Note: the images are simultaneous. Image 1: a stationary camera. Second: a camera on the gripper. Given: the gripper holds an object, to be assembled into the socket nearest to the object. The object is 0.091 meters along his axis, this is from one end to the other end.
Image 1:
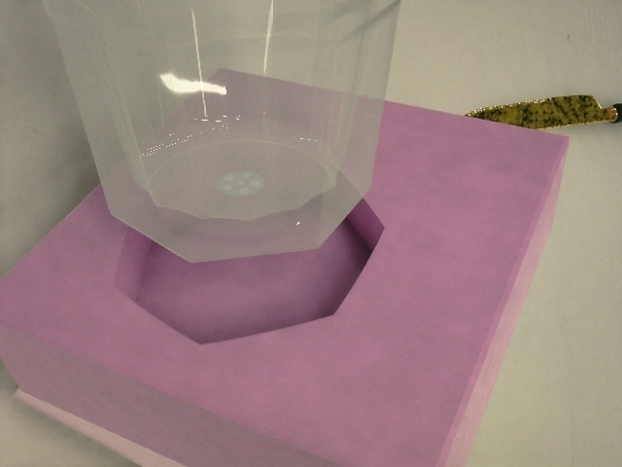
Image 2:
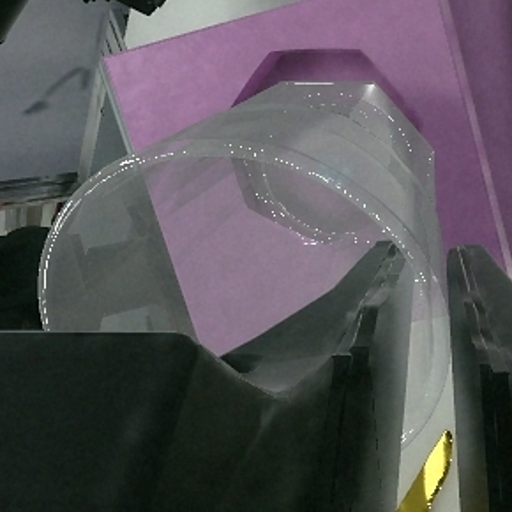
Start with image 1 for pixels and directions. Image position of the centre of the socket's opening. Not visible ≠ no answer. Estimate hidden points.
[247, 234]
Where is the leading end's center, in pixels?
[240, 187]
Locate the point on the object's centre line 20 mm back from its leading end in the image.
[236, 118]
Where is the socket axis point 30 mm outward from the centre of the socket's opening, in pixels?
[227, 141]
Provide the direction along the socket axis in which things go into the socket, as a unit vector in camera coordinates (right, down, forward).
[0.09, 0.71, 0.69]
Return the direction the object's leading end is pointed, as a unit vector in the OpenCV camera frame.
[-0.01, 0.81, 0.58]
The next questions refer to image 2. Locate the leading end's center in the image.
[335, 169]
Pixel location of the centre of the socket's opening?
[320, 145]
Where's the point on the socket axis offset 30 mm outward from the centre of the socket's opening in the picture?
[292, 163]
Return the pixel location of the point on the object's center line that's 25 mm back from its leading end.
[317, 201]
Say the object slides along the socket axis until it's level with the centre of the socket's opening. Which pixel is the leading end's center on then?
[341, 164]
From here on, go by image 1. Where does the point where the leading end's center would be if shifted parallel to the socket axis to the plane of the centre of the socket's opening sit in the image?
[245, 210]
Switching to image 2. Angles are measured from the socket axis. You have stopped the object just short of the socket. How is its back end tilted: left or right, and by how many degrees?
Right, 2°
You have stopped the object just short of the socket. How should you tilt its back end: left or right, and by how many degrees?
Left, 2°
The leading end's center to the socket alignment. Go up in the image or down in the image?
up
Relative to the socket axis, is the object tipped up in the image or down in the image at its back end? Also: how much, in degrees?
10° down
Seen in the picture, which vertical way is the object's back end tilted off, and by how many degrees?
Down, 10°
